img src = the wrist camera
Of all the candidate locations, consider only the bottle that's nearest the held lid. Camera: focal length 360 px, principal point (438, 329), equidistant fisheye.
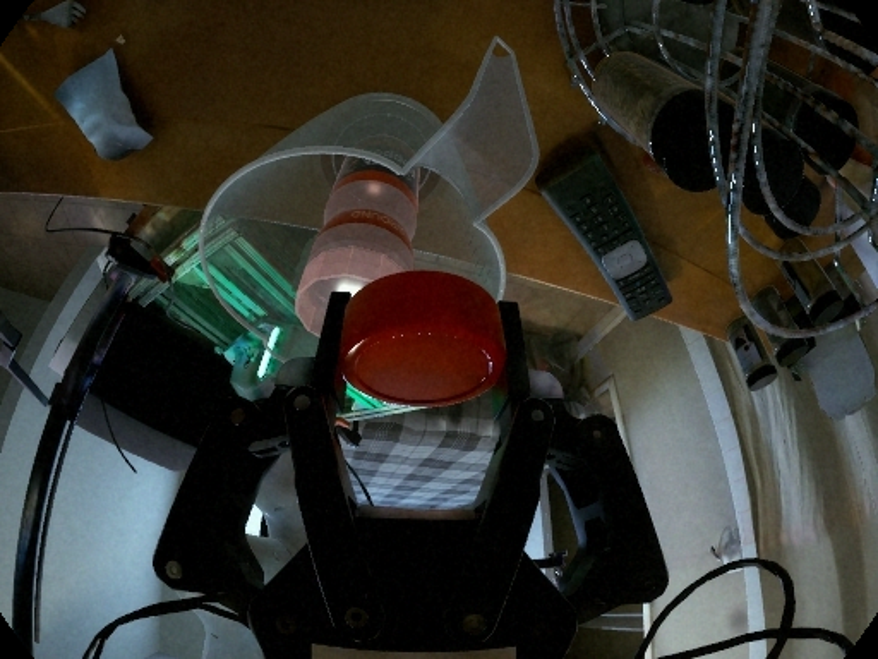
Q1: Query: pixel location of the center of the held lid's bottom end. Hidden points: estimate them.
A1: (421, 325)
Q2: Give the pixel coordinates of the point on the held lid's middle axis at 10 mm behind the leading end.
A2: (421, 349)
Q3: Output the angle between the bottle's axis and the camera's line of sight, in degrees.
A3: 52°
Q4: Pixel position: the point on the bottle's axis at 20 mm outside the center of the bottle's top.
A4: (343, 357)
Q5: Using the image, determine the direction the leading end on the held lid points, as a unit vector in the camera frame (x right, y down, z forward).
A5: [-0.03, -0.80, 0.61]
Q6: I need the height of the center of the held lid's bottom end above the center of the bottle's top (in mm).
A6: 14.2 mm
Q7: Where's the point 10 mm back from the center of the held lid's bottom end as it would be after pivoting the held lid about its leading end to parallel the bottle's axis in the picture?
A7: (420, 349)
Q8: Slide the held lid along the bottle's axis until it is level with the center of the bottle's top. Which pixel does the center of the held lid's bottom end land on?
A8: (422, 295)
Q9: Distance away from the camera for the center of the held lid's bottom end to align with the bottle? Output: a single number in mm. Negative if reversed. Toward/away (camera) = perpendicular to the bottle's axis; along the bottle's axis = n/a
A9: 17.7
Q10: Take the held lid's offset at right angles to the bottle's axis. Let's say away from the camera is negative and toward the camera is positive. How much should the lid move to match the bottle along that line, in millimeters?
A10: -17.7 mm
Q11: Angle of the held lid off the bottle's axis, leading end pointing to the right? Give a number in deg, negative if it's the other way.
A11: -2
